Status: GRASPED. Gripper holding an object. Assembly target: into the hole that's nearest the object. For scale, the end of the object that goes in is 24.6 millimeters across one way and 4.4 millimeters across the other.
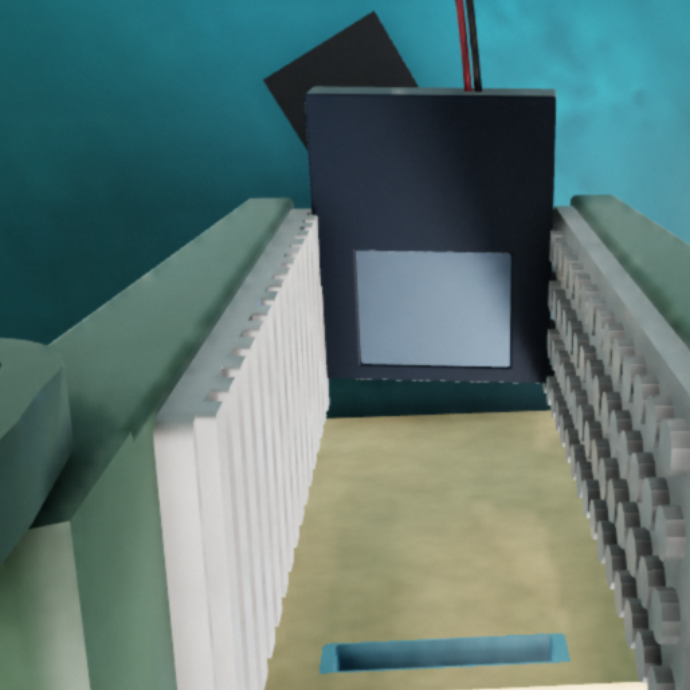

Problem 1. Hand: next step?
Swing the object's back end 6.6 deg to the far side, pivoting on its leading end. Twist it 6.5 deg counterclockwise, as seen from its back end. Then guide it straight in.

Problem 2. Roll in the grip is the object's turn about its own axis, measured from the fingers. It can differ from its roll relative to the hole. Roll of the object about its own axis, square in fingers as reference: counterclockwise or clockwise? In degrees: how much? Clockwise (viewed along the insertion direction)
6.3 deg clockwise
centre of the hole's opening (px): (444,652)
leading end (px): (436,372)
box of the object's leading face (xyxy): [322, 362, 549, 383]
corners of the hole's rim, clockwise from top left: (336,644), (551,635), (557,660), (332,671)
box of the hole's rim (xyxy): [332, 635, 557, 671]
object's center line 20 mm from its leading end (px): (433,194)
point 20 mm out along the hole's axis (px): (439,497)
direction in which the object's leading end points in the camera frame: [0.00, 0.91, 0.41]
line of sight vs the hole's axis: 59.3 deg
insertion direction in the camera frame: [0.02, 0.95, 0.30]
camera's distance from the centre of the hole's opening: 14.0 cm
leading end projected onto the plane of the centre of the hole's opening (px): (446,650)
